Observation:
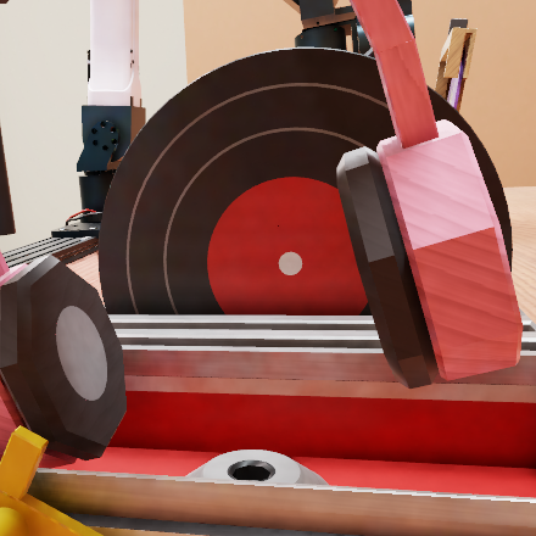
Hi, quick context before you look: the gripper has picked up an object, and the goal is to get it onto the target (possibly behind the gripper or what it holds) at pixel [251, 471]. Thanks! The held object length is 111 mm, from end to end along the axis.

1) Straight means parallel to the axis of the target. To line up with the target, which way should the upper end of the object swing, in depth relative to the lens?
Away from the lens

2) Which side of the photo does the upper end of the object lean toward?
The left.

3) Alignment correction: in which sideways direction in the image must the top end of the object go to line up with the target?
Right

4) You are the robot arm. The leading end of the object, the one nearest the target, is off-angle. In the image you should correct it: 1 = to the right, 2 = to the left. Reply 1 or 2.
2
